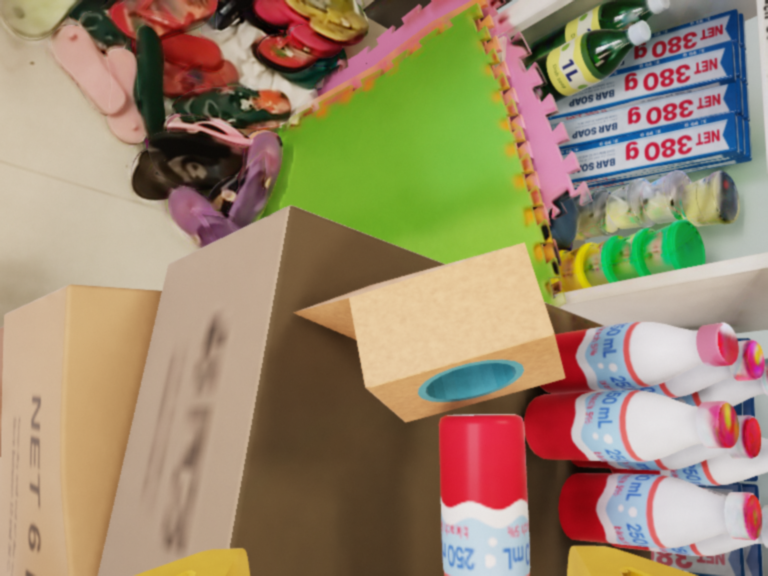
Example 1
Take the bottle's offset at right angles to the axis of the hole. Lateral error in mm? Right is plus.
0.8 mm
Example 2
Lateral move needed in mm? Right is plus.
-0.8 mm
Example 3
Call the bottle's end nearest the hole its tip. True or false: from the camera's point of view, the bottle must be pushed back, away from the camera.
False
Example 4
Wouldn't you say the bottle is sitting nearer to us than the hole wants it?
No
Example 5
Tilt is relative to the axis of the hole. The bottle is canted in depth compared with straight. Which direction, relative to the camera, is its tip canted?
Toward the camera
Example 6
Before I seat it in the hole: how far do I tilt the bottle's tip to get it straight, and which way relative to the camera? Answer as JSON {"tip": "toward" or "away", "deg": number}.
{"tip": "away", "deg": 17}
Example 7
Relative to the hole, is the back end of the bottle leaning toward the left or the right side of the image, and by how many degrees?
Toward the left side, 13 degrees
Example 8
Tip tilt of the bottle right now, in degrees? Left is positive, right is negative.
-13°
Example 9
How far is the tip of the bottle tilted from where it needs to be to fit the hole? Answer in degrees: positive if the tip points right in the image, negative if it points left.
+13°
